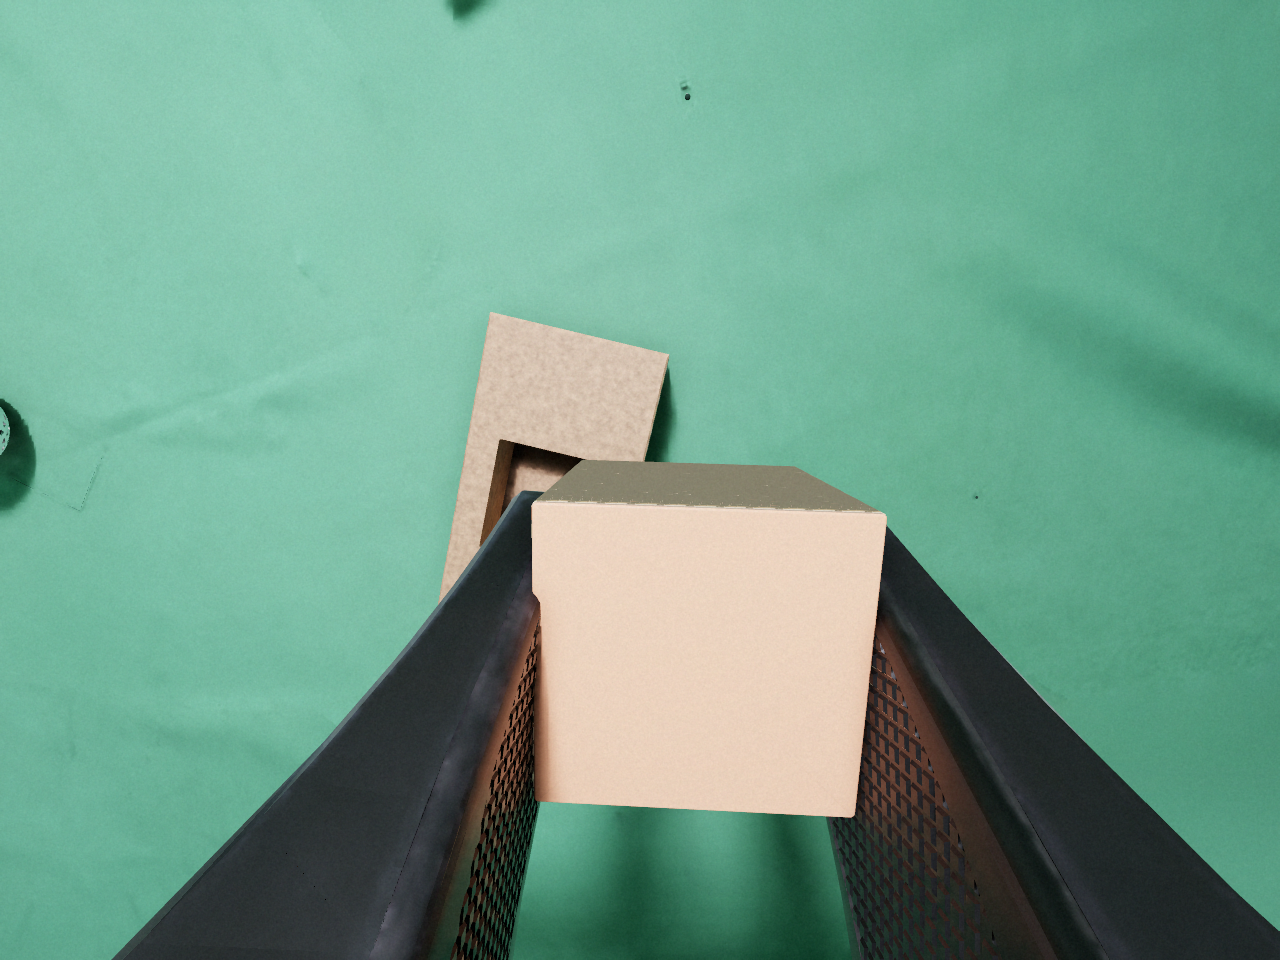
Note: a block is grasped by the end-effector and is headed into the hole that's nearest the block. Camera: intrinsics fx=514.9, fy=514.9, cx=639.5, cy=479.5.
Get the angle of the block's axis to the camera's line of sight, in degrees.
19°

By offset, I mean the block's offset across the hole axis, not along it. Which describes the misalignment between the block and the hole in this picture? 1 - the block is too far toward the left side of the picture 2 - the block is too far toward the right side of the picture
2

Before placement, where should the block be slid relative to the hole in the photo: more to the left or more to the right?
It should be slid more to the left.

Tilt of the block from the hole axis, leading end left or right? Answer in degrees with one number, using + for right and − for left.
0

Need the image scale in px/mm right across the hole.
3.3

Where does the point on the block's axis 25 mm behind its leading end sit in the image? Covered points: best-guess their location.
(696, 643)

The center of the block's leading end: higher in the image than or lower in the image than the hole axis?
Higher

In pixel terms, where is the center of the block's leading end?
(683, 562)

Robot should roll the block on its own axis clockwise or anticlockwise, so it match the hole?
clockwise

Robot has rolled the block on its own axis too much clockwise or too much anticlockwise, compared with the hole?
anticlockwise

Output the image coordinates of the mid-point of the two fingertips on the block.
(688, 556)

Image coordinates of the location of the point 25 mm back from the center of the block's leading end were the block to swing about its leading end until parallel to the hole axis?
(694, 642)

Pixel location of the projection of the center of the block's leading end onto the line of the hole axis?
(434, 614)

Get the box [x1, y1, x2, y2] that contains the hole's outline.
[478, 438, 615, 574]

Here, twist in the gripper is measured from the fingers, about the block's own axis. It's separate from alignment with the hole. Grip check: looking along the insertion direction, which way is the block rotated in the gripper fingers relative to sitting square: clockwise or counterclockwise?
Counterclockwise

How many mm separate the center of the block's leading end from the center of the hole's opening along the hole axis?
77 mm

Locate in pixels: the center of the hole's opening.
(546, 507)

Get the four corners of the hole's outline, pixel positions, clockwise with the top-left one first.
(499, 438), (615, 466), (590, 574), (478, 547)

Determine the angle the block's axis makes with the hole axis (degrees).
1°
